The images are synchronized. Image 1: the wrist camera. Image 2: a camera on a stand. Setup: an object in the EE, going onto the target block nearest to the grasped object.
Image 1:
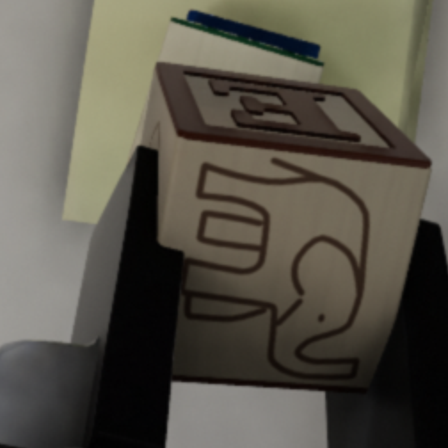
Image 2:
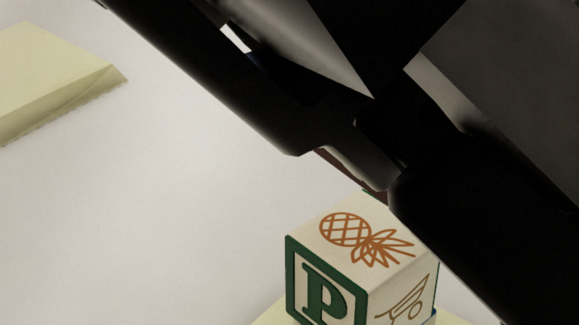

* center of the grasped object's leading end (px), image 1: [239, 174]
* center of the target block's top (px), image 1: [224, 117]
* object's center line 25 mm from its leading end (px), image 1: [276, 253]
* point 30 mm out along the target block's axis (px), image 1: [210, 133]
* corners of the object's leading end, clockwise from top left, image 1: [154, 60], [359, 88], [317, 278], [119, 259]
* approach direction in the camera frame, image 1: [0.04, 0.01, 1.00]
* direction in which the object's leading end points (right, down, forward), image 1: [-0.18, -0.23, 0.96]
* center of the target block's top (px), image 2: [363, 236]
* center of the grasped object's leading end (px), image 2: [381, 132]
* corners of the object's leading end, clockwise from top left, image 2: [288, 133], [369, 63], [471, 131], [393, 211]
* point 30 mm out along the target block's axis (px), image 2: [369, 142]
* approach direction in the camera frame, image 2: [0.01, 0.80, 0.59]
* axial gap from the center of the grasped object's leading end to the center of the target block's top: 37 mm
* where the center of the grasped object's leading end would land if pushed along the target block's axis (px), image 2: [371, 254]
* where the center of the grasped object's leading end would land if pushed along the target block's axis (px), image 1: [250, 145]
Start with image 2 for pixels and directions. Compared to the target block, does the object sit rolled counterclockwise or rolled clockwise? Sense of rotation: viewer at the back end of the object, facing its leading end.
counterclockwise
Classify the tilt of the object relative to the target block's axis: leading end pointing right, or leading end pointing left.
left
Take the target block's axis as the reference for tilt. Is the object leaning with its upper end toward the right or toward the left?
Its upper end is leaning toward the right.
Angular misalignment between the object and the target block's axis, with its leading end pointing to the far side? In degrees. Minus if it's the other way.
18
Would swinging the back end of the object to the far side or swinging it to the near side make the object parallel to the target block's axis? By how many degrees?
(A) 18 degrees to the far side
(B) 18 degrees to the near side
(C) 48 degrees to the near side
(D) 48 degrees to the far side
A
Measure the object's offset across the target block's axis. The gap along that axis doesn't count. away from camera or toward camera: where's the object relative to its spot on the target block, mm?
toward camera, 7 mm
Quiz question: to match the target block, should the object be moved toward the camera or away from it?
Away from it
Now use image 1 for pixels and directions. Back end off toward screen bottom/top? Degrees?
Toward screen bottom, 14°
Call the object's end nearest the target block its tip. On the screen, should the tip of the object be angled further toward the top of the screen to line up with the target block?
No
